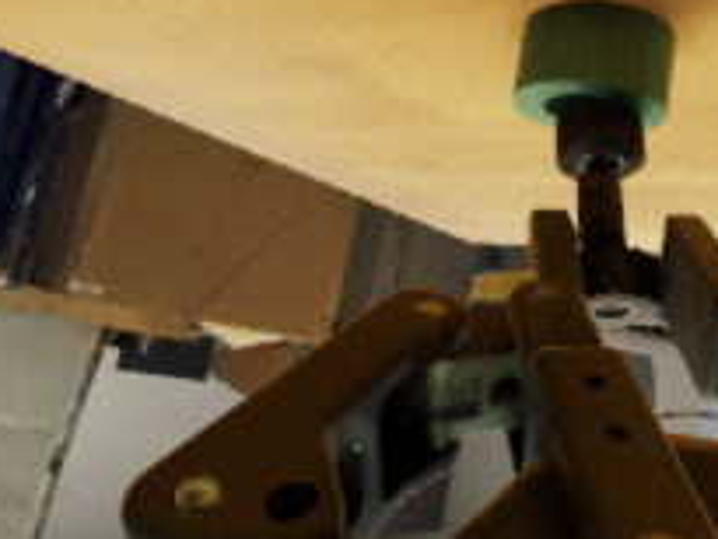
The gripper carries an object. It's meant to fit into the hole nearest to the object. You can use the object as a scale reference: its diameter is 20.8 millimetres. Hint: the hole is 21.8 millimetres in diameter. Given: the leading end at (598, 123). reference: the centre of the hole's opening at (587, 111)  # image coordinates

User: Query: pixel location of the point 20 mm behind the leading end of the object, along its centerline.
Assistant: (603, 195)
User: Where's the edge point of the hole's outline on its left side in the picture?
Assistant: (543, 105)
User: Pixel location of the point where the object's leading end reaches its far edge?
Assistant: (596, 147)
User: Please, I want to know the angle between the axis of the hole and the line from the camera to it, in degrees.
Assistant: 70.3
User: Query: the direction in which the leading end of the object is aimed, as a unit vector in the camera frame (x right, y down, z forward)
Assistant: [0.05, -0.88, 0.48]
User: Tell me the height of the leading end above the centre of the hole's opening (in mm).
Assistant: 4
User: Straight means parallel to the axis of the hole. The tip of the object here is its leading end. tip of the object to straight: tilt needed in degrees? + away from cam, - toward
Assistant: -16.4°
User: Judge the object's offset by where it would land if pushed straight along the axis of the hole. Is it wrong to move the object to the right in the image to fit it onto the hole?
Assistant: Yes
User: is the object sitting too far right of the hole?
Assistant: yes
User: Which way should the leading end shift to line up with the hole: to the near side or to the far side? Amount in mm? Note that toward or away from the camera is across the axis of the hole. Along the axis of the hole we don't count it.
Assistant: Hard to tell from this view: probably between 4 mm to the near side and 7 mm to the far side. A closer look or another angle would help.
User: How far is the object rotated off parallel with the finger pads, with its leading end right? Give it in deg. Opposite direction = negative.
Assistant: -0.1
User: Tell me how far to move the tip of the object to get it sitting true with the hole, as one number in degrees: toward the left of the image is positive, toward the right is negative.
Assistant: -9.8°
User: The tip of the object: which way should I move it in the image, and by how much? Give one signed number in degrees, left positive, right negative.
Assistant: -9.8°
